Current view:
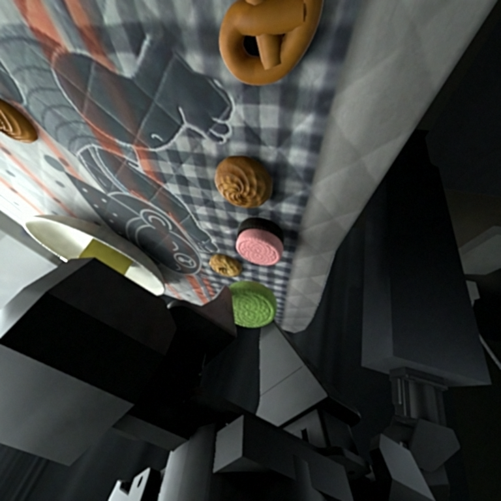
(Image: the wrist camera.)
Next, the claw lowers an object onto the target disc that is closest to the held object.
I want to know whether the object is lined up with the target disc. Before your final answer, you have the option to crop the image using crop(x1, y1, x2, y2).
crop(210, 200, 330, 320)
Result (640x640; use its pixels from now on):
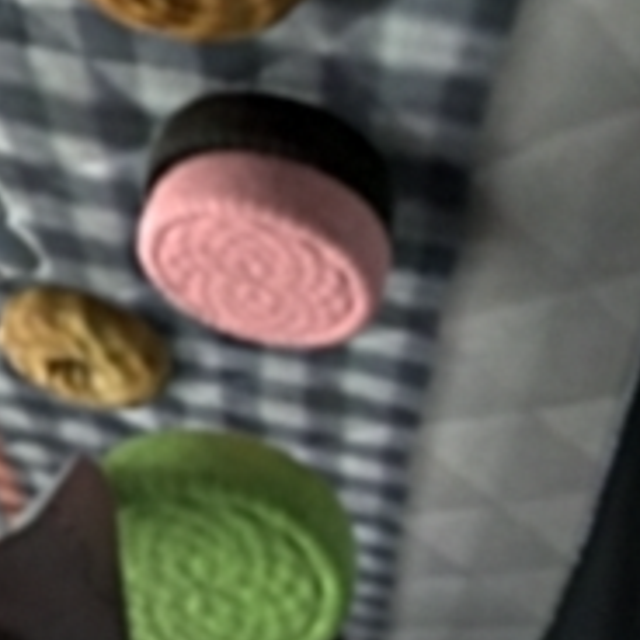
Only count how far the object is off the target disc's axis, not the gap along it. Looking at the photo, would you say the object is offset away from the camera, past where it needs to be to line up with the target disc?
Yes
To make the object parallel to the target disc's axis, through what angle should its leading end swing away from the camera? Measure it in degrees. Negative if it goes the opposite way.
-23
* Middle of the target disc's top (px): (254, 283)
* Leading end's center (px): (214, 532)
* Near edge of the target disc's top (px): (274, 216)
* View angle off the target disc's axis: 59°
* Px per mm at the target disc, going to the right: 6.4
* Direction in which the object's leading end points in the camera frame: [0.15, -0.56, 0.81]
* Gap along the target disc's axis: 38 mm
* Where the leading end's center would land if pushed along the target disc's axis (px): (283, 313)
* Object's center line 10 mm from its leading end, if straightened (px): (193, 598)
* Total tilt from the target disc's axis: 23°
